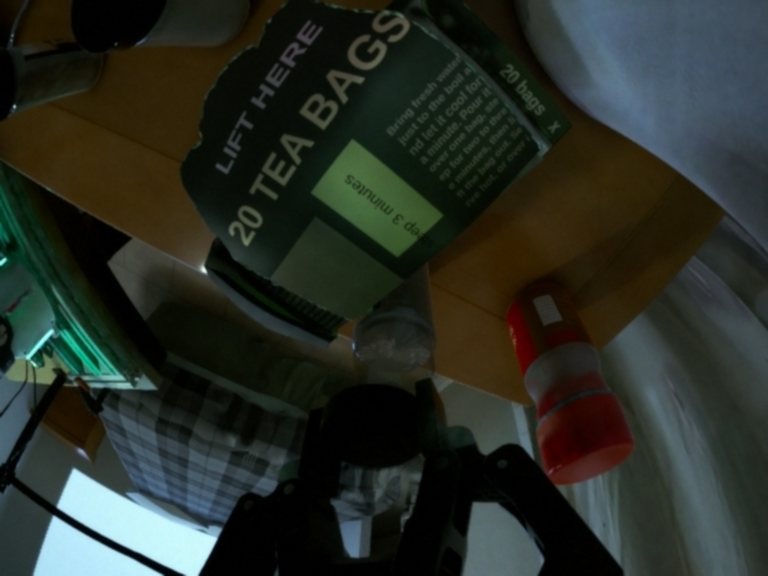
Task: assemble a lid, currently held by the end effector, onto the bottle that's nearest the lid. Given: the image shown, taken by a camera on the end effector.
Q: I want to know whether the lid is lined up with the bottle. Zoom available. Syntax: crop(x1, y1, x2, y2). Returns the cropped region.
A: crop(240, 290, 470, 520)
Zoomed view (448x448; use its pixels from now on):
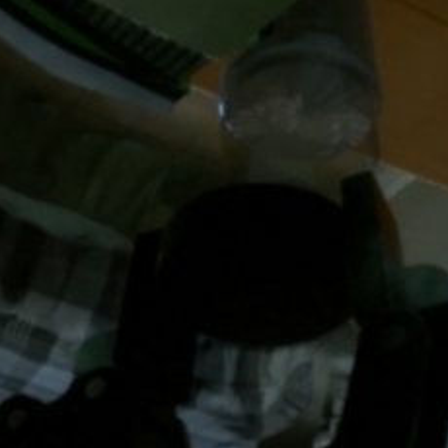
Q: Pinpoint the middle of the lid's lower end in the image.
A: (262, 252)
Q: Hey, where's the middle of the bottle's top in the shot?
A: (300, 116)
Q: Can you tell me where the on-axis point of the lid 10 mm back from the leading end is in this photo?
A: (261, 287)
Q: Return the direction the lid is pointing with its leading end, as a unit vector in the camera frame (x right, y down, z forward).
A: [0.00, -0.47, 0.88]
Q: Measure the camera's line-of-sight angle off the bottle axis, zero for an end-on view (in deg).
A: 47 deg
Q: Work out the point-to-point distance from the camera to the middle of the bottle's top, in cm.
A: 16.6 cm
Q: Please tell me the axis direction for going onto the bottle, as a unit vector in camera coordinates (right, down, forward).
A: [0.04, -0.59, 0.80]
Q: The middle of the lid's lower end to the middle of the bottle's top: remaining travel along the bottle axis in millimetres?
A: 37.0 mm
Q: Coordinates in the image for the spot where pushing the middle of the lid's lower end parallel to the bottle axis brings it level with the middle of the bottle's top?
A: (270, 130)
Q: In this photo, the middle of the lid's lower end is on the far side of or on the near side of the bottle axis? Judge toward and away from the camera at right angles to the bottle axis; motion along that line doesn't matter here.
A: far side
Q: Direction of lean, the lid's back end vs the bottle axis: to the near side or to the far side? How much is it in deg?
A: near side, 8 deg
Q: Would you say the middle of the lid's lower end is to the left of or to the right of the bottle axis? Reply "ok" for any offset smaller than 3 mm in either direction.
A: left
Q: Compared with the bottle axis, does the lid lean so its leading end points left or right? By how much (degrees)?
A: left, 2 deg
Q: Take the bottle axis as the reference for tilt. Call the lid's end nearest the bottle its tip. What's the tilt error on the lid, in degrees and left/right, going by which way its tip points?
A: 2° left
